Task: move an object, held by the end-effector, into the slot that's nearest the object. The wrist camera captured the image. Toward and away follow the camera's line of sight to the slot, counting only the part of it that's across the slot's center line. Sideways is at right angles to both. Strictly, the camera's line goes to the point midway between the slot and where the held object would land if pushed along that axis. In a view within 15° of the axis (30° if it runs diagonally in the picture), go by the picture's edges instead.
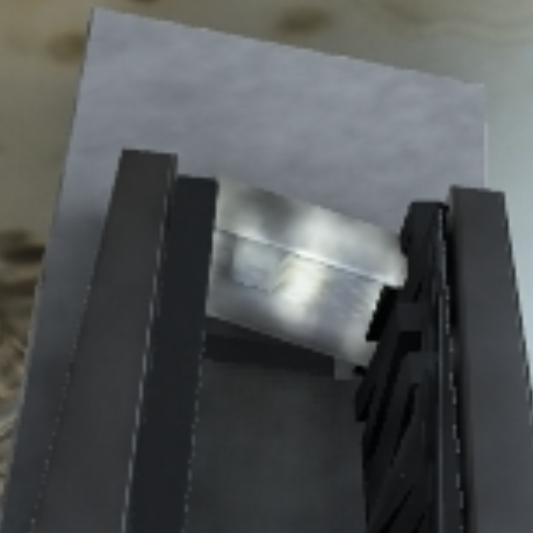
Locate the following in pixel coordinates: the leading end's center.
(286, 321)
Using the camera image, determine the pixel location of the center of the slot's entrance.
(257, 333)
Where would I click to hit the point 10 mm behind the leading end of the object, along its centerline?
(302, 247)
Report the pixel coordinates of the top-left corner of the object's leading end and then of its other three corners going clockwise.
(204, 269), (387, 329), (372, 375), (184, 312)
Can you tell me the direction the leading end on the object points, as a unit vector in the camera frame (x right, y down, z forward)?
[-0.14, 0.54, 0.83]
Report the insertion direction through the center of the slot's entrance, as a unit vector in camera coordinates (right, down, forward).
[-0.24, 0.45, 0.86]
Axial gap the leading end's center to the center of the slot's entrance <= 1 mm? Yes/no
no
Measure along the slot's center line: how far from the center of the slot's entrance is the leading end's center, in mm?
6.5 mm
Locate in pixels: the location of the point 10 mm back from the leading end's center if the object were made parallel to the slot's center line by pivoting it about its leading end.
(315, 260)
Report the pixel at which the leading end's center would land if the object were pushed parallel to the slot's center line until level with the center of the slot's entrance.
(270, 355)
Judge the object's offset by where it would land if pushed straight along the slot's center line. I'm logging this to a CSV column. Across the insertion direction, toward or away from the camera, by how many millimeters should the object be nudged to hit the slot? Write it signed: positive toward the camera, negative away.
-1.4
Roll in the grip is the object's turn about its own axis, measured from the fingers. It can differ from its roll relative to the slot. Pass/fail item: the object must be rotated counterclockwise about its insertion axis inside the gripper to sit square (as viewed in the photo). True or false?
True
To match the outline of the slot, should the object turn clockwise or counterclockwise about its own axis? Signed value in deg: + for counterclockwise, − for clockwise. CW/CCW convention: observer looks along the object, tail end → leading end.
+15
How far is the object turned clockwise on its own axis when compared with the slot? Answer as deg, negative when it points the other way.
+15
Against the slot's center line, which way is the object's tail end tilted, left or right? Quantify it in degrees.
left, 7°
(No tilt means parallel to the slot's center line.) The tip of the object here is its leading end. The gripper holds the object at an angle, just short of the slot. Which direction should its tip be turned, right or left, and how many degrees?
Left, 7 degrees
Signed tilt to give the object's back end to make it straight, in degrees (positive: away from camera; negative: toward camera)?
-4°
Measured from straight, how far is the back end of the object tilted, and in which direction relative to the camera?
4°, away from the camera
